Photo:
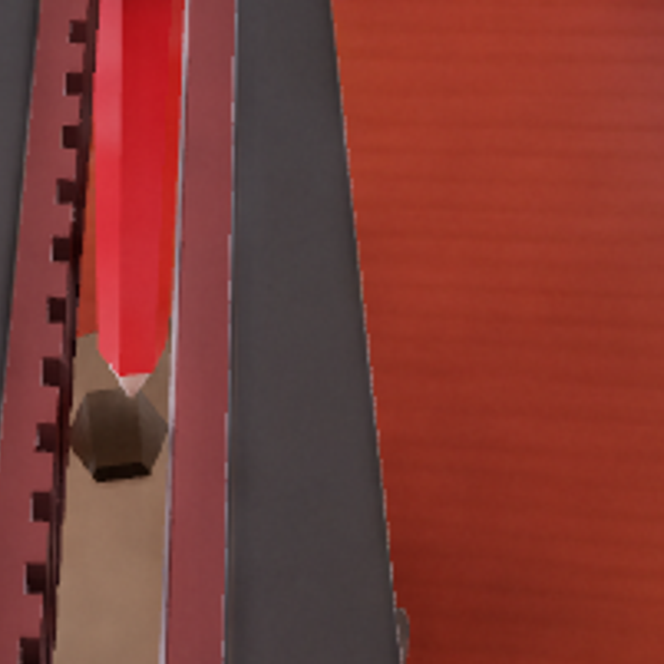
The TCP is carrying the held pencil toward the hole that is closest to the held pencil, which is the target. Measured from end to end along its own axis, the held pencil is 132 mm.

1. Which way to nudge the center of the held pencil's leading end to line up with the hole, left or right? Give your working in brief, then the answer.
Leading end at [131, 396], hole at [117, 433]
Gap along the axis ≈ 4.6 mm
Pushed straight in, it lands at [132, 406]
Its miss has a component of 16.8 px right
Scale that way ≈ 7.99 px/mm
Offset = 16.8 / 7.99 = 2.1 mm
Answer: left

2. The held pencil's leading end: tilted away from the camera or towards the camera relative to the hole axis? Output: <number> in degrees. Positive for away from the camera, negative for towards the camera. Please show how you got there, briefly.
If it were straight, the held pencil would be seen about 16° from end-on
It's seen about 19° from end-on
Its back end leans 19 - 16 = 3° away from the camera, so its leading end points towards the camera
Answer: -3

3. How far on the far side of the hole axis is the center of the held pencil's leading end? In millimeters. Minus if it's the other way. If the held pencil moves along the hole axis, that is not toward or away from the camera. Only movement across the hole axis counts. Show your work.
Leading end at [131, 396], hole at [117, 433]
Gap along the axis ≈ 4.6 mm
Pushed straight in, it lands at [132, 406]
Its miss has a component of 25.6 px away from the camera
Scale that way ≈ 7.87 px/mm
Offset = 25.6 / 7.87 = 3.3 mm
Answer: +3.3

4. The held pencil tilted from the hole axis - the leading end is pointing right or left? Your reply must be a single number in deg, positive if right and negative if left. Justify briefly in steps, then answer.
Leading end at [131, 396]
50 mm back along its center line: [134, 239]
If it were straight, that would be at [122, 262]
The difference has a component of 14.4 px right
At about 9.72 px/mm, that's 14.4 / 9.72 = 1.5 mm
Its back end leans asin(1.5 / 50) = 2° that way, so its leading end points left
Answer: -2

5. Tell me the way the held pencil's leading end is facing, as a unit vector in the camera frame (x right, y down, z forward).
[-0.01, 0.49, 0.87]

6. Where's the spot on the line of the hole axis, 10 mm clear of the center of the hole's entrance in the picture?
[115, 412]
